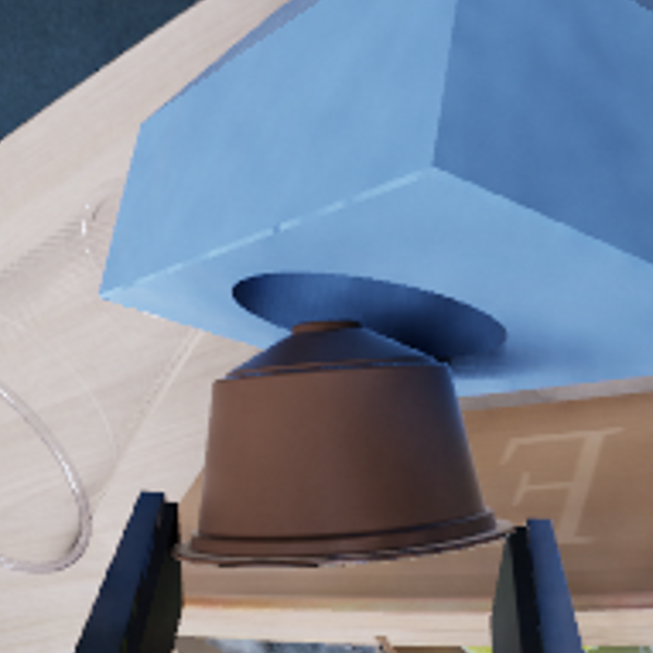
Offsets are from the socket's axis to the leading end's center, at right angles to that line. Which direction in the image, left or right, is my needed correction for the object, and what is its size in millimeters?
Right, 6.4 mm
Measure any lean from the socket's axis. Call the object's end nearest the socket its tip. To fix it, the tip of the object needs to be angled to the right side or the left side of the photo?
It needs to be angled to the right side.
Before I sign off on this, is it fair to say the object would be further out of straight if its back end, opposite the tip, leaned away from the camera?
Yes
